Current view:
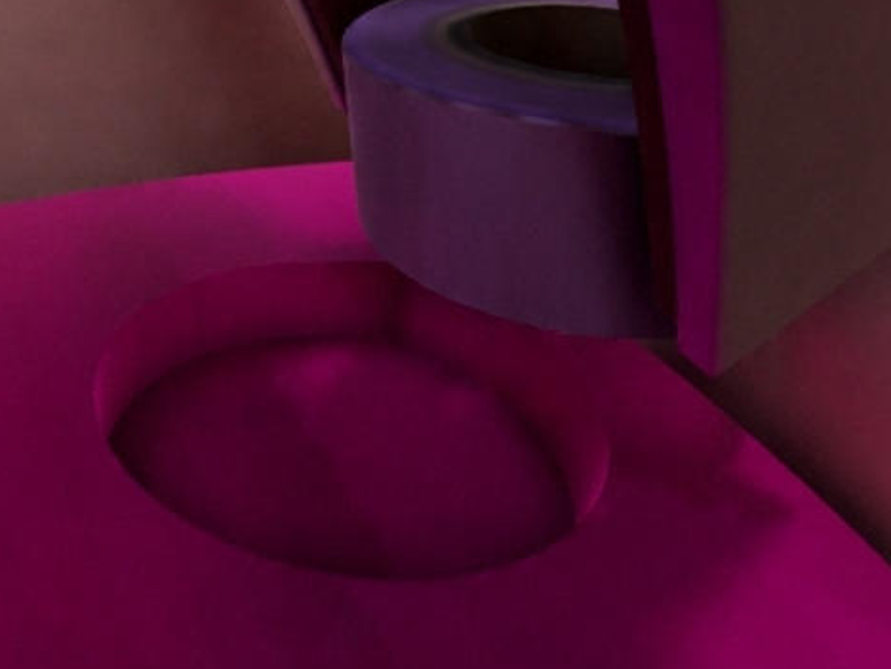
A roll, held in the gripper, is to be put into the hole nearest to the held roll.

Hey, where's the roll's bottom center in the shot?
[584, 196]
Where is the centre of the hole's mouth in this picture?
[362, 372]
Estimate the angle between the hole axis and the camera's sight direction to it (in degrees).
57
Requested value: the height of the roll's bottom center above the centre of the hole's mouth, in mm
17.2
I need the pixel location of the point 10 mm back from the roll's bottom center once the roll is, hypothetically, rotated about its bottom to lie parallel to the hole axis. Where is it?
[609, 101]
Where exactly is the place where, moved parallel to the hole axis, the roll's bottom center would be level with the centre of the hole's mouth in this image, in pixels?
[541, 341]
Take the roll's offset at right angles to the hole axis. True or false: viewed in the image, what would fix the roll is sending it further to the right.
False
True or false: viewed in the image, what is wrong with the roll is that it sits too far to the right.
True
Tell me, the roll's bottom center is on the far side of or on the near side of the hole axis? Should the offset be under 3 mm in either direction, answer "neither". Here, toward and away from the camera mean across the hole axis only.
far side
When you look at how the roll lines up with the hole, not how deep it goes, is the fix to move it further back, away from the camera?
No
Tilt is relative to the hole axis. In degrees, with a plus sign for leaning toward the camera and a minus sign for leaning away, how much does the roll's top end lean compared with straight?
+8°
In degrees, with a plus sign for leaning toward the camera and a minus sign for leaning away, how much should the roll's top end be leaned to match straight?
-8°
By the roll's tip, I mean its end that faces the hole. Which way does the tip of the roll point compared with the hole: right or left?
Right
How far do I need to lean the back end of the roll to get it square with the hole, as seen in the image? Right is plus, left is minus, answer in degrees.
10°
